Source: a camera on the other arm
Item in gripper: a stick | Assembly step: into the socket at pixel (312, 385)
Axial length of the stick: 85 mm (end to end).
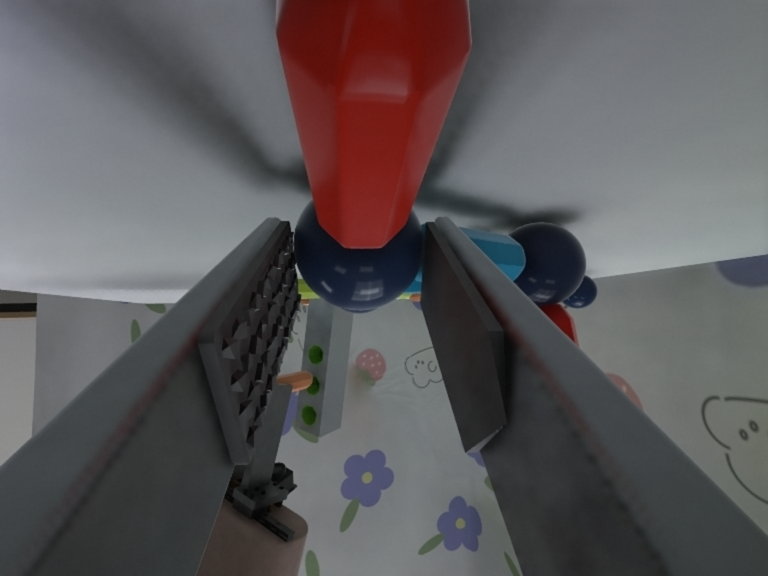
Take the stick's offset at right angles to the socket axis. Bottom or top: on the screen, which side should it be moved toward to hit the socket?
bottom

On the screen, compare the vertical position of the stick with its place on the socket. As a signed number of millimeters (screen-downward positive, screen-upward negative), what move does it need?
+7.7 mm

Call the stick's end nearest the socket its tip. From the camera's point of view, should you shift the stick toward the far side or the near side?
The far side

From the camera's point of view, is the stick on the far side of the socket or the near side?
The near side
